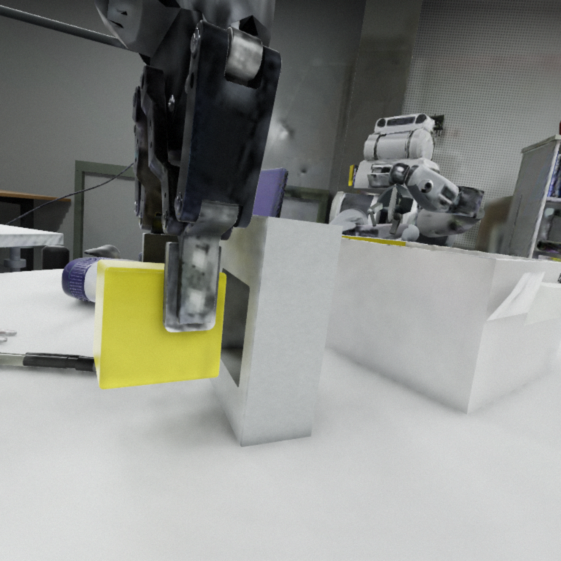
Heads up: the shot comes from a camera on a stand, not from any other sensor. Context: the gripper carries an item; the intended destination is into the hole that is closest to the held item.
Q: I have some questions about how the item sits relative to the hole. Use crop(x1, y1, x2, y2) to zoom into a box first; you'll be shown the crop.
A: crop(60, 180, 340, 460)
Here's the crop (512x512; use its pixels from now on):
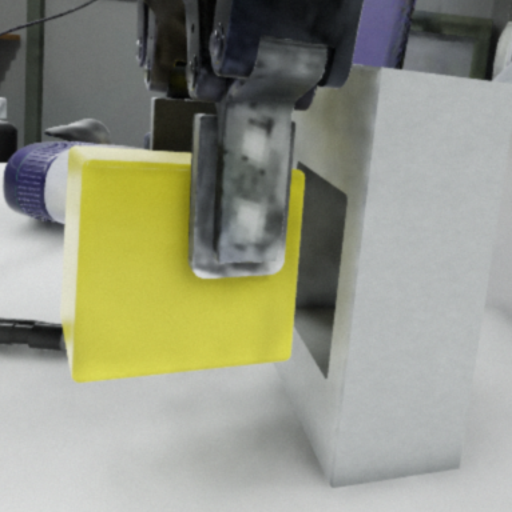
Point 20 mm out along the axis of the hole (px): (241, 260)
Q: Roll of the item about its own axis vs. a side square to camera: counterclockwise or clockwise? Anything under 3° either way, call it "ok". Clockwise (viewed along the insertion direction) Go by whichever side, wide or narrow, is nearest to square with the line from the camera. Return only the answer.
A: Clockwise
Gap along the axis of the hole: 12.9 mm
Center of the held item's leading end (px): (267, 248)
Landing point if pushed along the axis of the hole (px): (312, 248)
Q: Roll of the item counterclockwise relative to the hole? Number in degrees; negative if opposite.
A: +6
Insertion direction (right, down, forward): [0.91, 0.04, 0.41]
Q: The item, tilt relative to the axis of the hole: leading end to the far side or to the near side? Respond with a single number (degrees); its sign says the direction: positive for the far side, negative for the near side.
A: +7
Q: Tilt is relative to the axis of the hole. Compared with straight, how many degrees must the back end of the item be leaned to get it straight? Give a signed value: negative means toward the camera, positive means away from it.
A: +7°
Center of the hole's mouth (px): (310, 260)
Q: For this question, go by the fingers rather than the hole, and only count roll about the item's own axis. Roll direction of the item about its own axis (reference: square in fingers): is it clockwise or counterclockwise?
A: Counterclockwise
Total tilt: 7°
